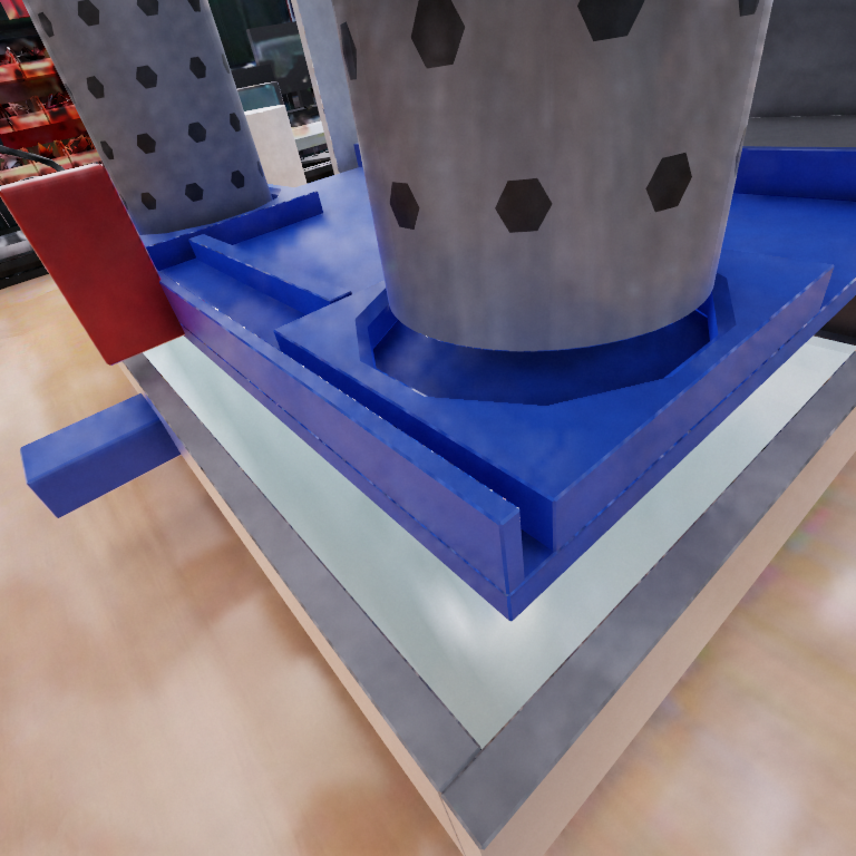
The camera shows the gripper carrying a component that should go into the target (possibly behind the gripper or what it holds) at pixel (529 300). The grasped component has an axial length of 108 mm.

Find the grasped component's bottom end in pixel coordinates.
(540, 278)
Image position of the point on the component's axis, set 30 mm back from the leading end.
(539, 88)
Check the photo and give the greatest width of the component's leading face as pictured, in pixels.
324 px
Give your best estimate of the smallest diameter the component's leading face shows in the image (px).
119 px
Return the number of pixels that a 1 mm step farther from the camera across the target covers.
2.3
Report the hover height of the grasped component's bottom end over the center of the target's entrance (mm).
2.6 mm
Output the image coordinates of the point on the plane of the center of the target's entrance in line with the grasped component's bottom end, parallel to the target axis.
(540, 291)
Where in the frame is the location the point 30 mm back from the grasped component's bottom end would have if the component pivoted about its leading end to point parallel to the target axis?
(535, 89)
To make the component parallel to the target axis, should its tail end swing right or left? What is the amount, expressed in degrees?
left, 1°
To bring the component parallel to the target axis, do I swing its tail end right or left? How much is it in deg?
left, 1°
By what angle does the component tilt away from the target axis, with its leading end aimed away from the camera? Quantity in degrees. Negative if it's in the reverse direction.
-1
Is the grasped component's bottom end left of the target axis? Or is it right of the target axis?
right
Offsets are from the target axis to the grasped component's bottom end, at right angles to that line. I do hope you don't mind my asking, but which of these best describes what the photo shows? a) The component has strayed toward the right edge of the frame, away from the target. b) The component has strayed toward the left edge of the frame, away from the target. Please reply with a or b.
a
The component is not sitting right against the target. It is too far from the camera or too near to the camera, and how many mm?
Too far from the camera, by 3.7 mm.
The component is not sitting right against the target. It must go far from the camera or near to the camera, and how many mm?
Near to the camera, by 3.7 mm.
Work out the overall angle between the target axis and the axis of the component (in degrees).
2°
